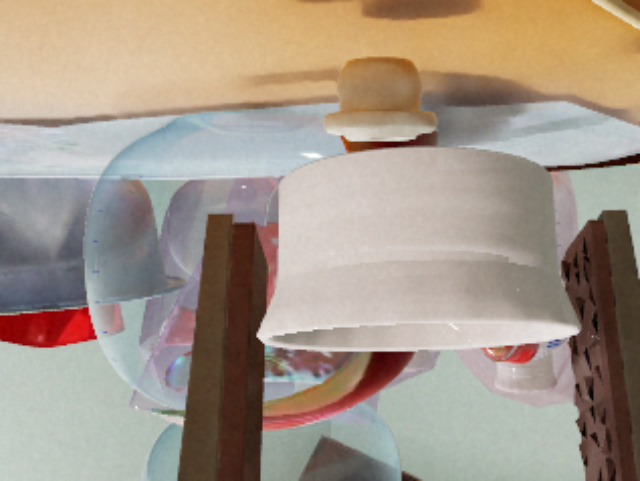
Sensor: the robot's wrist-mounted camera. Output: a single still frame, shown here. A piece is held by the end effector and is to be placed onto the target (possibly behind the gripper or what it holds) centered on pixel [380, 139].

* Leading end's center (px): (416, 186)
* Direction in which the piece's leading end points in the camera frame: [-0.03, -0.97, 0.25]
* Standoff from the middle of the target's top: 0.0072 m
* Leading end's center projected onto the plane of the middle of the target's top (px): (415, 139)

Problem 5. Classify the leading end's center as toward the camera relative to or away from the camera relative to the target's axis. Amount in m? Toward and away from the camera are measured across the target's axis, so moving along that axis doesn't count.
Can't tell exactly from this view: probably between 0.0070 m toward and 0.0100 m away. I'd look again from closer, or from another side.

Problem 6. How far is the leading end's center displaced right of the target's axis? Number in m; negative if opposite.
0.0053

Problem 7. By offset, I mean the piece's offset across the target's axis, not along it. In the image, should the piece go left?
Yes

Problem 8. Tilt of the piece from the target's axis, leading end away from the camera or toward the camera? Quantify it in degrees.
14° away

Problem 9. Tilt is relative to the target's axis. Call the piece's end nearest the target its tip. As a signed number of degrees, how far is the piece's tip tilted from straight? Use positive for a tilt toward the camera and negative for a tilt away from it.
-14°
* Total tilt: 14°
